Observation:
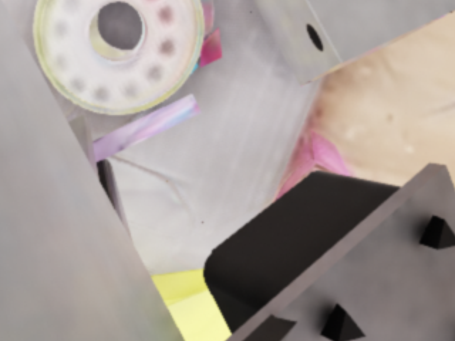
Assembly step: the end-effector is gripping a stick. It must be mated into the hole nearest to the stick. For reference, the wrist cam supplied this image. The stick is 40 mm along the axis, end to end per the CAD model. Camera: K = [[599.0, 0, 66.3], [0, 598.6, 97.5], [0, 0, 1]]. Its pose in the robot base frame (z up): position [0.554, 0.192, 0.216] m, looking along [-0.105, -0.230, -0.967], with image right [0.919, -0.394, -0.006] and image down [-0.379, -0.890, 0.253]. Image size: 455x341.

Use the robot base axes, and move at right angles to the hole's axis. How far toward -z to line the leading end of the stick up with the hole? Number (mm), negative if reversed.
+4.9
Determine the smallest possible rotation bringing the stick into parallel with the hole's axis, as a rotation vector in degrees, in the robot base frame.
[0, 1, 0]
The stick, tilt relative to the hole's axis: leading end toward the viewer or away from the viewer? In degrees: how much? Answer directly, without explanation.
Toward, 1 deg
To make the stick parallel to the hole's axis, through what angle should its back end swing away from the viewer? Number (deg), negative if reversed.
-1
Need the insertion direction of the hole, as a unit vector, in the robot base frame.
[1.00, 0.07, 0.00]
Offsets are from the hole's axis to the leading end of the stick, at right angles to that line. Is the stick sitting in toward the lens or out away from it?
in
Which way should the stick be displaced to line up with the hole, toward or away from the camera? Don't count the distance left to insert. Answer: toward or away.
away
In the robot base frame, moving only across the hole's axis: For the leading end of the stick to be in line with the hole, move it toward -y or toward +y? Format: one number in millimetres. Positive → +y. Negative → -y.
+0.8
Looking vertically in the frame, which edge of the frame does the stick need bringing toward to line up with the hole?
The top edge
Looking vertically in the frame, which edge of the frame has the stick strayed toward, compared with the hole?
The bottom edge
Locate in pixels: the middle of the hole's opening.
(314, 37)
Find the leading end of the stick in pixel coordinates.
(197, 103)
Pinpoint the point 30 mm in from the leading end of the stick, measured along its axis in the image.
(99, 149)
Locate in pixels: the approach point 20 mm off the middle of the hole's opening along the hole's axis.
(247, 69)
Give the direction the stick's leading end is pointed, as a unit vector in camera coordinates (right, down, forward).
[0.89, -0.44, -0.14]
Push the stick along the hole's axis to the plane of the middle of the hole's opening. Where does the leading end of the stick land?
(323, 43)
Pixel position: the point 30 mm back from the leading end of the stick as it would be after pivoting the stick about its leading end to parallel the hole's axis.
(98, 150)
